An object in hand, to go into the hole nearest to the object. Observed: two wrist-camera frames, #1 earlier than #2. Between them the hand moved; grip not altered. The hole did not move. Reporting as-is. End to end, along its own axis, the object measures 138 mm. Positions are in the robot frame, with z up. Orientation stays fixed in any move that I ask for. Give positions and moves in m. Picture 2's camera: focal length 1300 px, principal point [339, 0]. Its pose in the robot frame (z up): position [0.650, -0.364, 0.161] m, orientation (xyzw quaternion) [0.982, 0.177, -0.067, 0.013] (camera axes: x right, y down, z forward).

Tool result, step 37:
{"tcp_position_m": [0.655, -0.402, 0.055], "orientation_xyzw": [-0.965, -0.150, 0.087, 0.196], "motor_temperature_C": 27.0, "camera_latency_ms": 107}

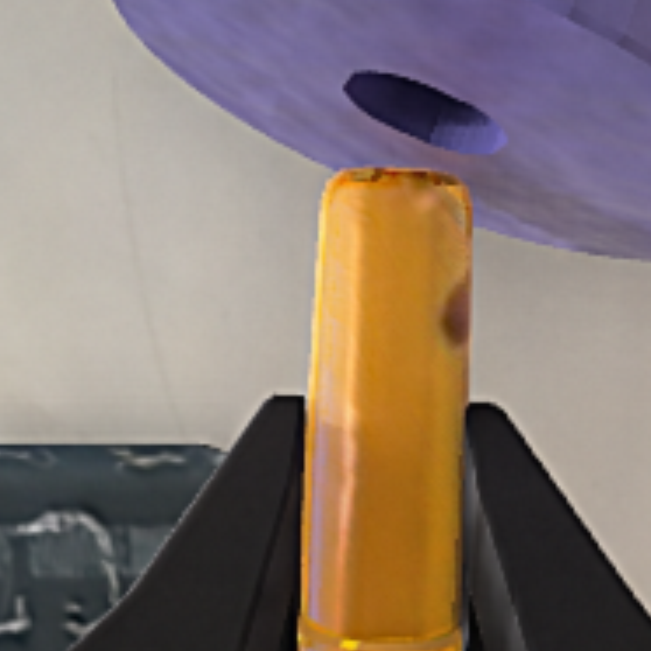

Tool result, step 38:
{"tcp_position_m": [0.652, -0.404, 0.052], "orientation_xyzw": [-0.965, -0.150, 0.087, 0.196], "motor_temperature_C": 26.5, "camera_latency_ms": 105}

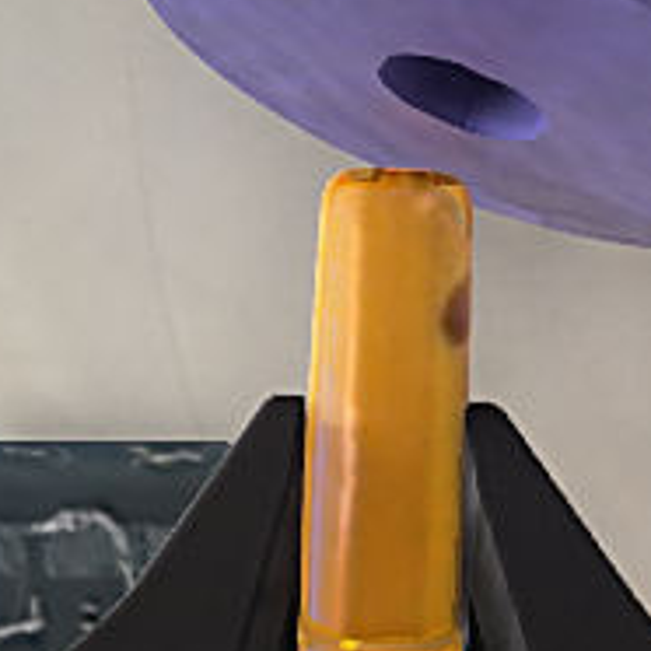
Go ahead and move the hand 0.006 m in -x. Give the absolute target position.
[0.646, -0.404, 0.052]
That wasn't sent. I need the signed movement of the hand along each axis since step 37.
[-0.003, -0.002, -0.003]
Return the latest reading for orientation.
[-0.965, -0.150, 0.087, 0.196]
